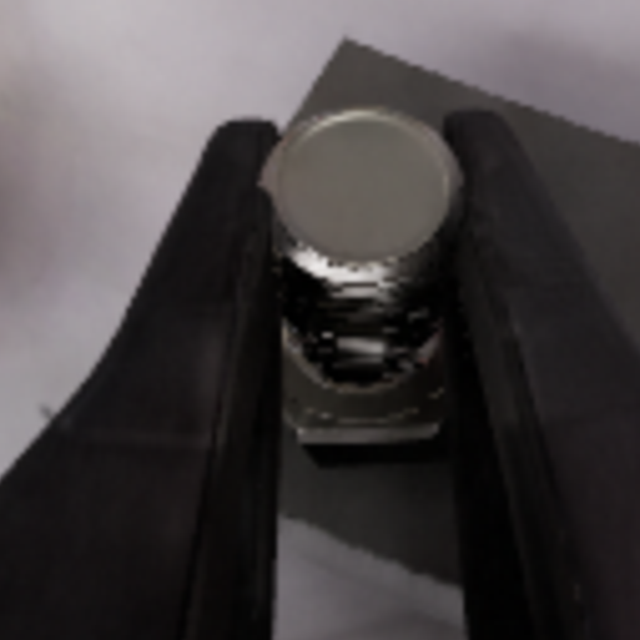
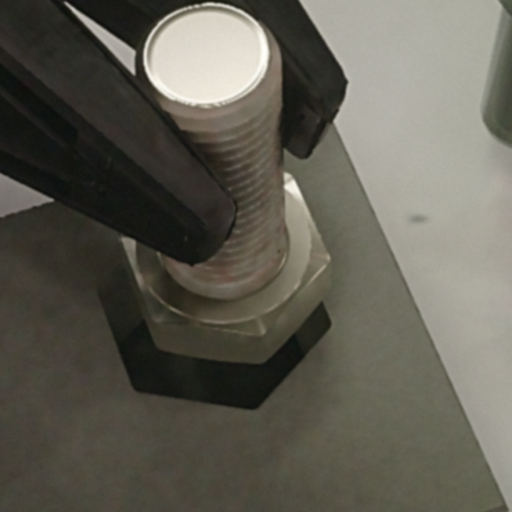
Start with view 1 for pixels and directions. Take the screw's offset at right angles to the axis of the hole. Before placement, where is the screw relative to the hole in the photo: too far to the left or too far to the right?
It's too far to the left.
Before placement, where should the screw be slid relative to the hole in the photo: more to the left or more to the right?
It should be slid more to the right.
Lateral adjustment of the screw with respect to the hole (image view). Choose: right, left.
Right
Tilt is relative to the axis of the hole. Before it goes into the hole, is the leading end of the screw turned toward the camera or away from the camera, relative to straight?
away
